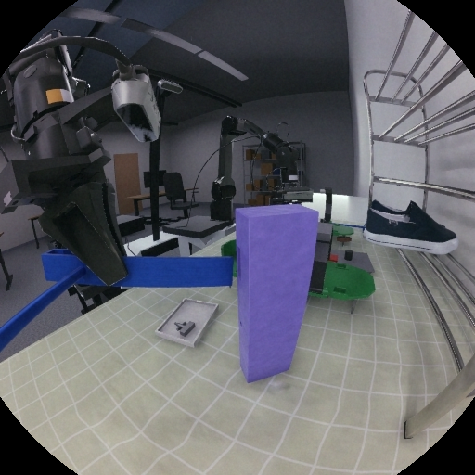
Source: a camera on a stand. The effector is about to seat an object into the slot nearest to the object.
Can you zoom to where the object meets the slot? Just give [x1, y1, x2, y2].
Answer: [120, 180, 300, 360]
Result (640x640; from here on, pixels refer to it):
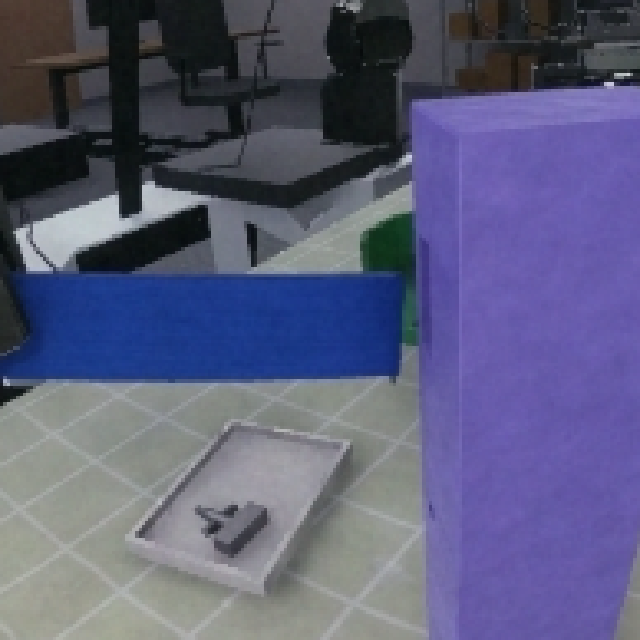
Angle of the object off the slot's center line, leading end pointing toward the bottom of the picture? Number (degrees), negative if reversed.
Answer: 7
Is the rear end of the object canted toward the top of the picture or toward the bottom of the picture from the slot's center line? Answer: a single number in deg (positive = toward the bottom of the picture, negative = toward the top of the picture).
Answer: -7
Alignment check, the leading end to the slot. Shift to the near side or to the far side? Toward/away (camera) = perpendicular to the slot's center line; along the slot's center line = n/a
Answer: near side
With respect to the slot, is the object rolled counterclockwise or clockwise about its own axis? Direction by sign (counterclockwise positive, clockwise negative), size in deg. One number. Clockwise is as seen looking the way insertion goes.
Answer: 8
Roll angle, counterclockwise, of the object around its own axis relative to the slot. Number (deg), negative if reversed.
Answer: 8
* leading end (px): [401, 324]
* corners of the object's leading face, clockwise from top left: [401, 270], [406, 276], [400, 376], [396, 369]
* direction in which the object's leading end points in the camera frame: [0.97, 0.01, 0.26]
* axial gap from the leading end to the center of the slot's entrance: 3 mm
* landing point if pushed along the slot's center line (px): [412, 322]
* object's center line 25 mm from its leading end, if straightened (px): [290, 342]
